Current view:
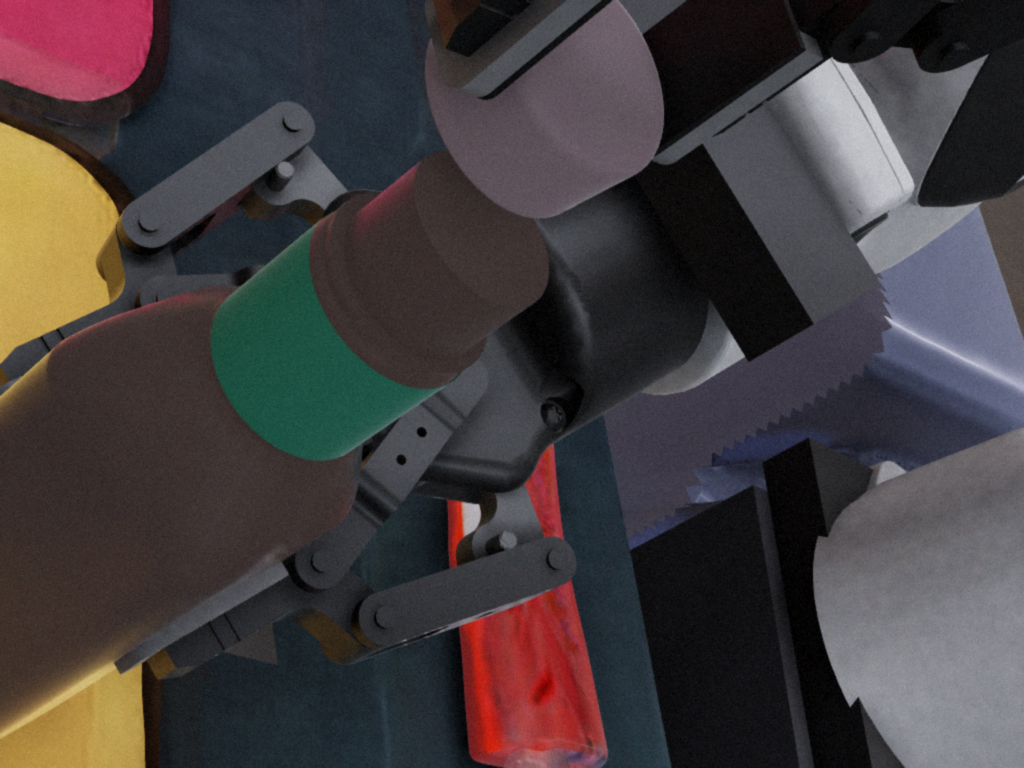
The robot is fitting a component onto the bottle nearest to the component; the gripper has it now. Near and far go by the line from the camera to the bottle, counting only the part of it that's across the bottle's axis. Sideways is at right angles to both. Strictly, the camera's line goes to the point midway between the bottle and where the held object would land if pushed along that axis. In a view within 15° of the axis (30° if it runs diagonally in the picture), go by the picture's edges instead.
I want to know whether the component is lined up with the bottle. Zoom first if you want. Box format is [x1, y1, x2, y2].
[230, 0, 650, 420]
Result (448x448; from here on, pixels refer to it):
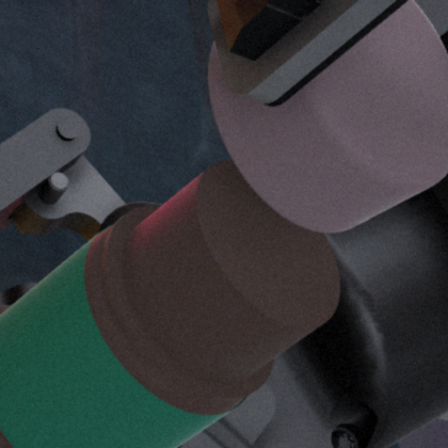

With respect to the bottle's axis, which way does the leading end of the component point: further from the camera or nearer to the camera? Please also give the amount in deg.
6° further

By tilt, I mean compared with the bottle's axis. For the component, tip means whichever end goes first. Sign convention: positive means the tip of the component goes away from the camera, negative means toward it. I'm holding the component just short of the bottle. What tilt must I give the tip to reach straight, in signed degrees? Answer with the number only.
-6

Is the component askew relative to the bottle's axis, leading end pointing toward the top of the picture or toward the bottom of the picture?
Up

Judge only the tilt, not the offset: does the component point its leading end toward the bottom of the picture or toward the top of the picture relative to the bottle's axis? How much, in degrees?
8° up

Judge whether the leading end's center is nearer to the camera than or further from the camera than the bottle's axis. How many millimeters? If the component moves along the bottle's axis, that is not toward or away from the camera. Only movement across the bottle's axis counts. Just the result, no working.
11 mm further

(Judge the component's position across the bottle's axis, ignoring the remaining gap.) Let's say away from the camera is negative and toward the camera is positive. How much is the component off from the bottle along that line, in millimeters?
-11 mm

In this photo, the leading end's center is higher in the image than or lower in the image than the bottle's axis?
Higher

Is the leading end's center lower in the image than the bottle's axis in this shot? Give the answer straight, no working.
No
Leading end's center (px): [296, 120]
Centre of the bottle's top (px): [271, 242]
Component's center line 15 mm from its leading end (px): [362, 83]
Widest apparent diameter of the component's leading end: 243 px
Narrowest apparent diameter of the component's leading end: 146 px
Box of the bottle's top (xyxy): [197, 159, 342, 327]
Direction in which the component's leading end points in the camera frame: [-0.70, 0.28, 0.66]
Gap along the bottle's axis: 11 mm
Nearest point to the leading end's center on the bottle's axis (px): [317, 207]
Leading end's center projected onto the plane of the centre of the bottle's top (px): [251, 157]
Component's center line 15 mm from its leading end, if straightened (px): [359, 69]
